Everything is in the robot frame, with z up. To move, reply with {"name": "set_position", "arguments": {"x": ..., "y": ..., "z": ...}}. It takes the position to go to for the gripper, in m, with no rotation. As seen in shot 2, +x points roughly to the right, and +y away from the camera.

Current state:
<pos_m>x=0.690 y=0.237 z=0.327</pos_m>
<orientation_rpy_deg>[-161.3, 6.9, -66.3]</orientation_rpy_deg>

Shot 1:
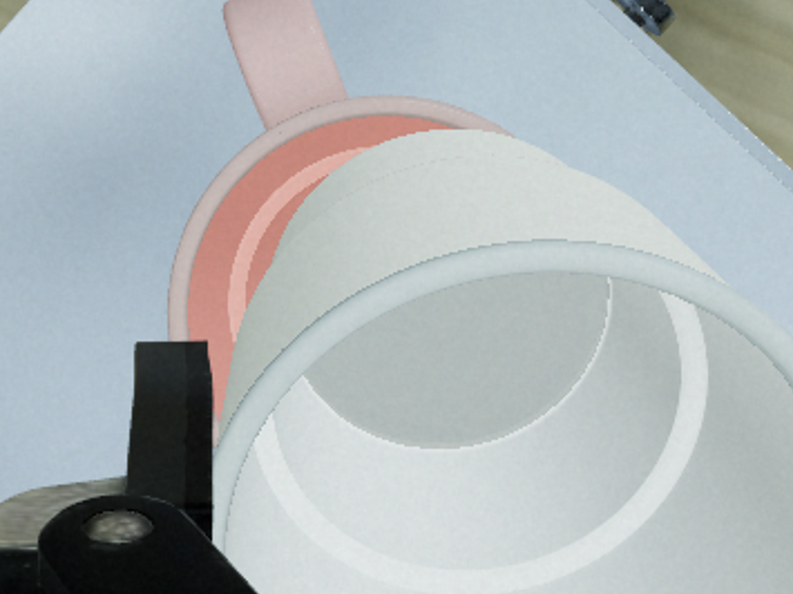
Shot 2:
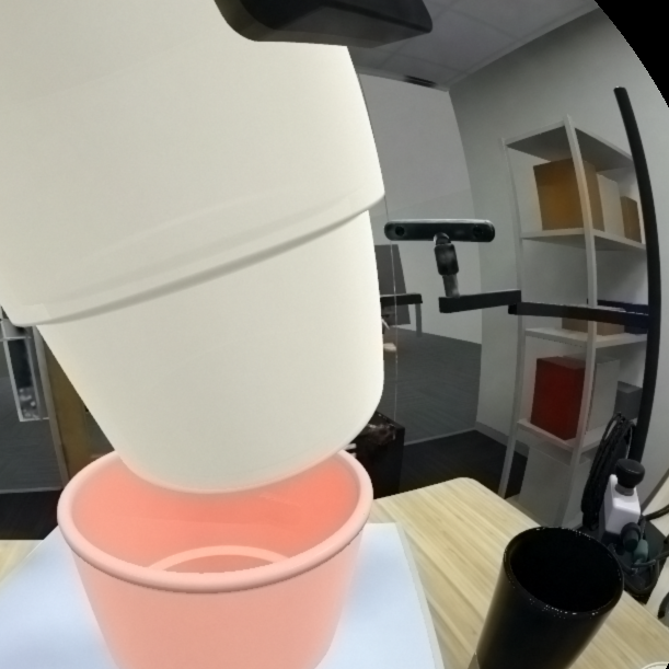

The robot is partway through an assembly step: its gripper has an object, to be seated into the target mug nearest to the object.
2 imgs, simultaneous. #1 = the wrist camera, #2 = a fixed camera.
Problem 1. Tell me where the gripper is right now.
x=0.690 y=0.237 z=0.327
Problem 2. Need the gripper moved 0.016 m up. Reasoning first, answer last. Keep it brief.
Now at x=0.690 y=0.237 z=0.327
Move by x=0.000 y=0.000 z=0.016
x: 0.690 + 0.000 = 0.690
y: 0.237 + 0.000 = 0.237
z: 0.327 + 0.016 = 0.343
Answer: {"name": "set_position", "arguments": {"x": 0.690, "y": 0.237, "z": 0.343}}
